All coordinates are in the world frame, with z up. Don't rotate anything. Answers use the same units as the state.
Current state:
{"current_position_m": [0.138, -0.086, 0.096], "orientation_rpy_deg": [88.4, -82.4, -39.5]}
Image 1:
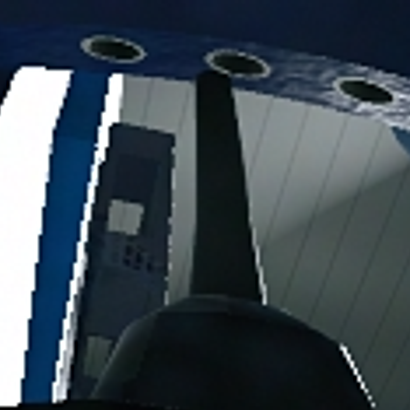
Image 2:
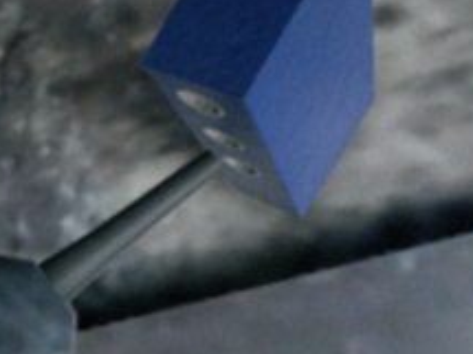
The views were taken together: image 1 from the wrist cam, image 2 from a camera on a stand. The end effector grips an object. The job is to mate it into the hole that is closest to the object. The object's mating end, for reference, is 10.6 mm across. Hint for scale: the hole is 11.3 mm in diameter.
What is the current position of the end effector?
[0.138, -0.086, 0.096]
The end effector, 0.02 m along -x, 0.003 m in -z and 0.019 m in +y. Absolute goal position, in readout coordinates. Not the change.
[0.118, -0.067, 0.093]
